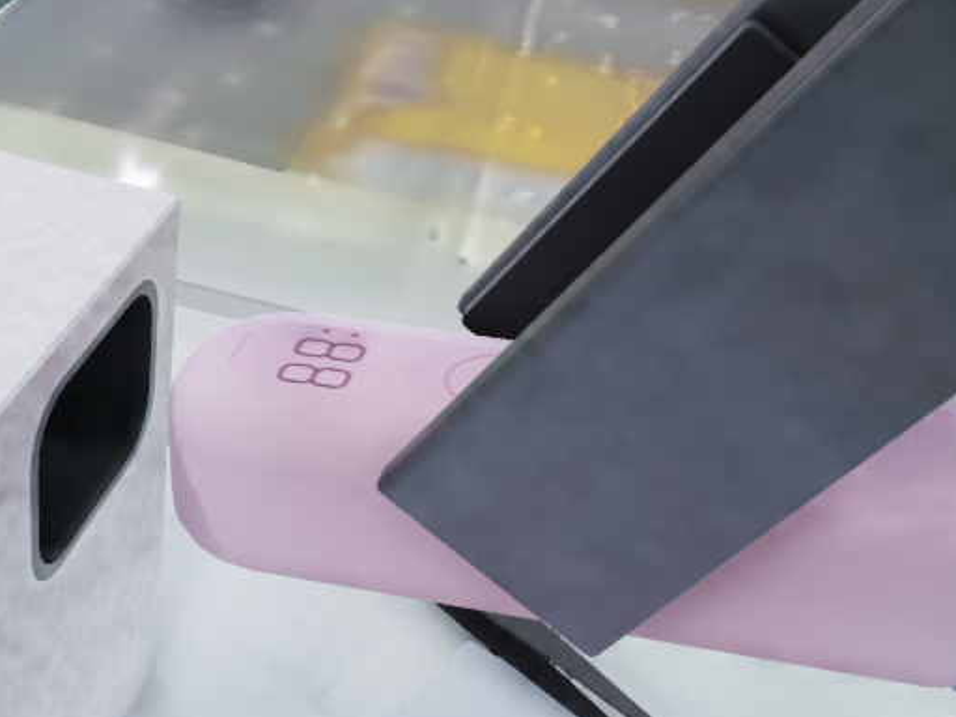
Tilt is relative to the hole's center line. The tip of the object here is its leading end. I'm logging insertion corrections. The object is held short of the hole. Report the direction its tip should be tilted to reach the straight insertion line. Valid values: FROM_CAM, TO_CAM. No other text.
TO_CAM

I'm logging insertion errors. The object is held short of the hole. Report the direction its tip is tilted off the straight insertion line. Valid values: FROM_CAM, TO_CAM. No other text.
FROM_CAM

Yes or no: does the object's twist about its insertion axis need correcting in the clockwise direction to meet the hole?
No

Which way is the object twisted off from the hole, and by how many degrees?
Clockwise, 5°

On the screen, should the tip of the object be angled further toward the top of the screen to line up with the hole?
Yes

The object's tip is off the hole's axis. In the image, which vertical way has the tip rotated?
Down

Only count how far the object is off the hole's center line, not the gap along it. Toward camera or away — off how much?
6.5 mm away from the camera.

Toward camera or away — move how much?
6.5 mm toward the camera.

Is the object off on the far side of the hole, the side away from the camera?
Yes

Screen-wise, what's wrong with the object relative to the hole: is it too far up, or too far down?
It's too far up on the screen.

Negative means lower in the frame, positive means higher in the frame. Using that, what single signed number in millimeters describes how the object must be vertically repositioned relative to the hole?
-3.0 mm

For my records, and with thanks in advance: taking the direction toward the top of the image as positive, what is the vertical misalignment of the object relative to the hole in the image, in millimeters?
+3.0 mm
